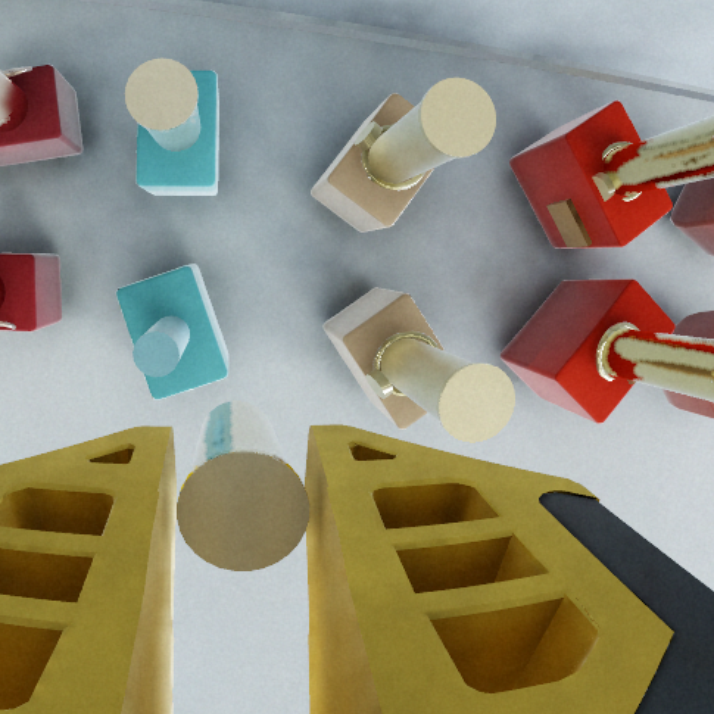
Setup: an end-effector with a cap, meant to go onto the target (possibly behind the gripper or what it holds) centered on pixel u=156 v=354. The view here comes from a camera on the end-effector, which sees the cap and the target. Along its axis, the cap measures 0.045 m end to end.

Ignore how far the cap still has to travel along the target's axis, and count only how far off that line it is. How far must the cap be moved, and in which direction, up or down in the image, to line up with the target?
12 mm up

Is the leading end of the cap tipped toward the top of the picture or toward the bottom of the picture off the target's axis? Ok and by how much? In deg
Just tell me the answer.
down, 3°

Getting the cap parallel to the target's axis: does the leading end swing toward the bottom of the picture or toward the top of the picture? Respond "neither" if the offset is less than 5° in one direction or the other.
neither
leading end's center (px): (236, 435)
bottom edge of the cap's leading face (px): (236, 469)
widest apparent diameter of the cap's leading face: 73 px
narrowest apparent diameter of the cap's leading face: 68 px
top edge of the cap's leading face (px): (236, 400)

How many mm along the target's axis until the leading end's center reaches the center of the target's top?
Unclear when looking along the axis: about 17 to 32 mm. A side view would help.
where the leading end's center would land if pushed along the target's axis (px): (235, 412)
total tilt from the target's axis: 3°
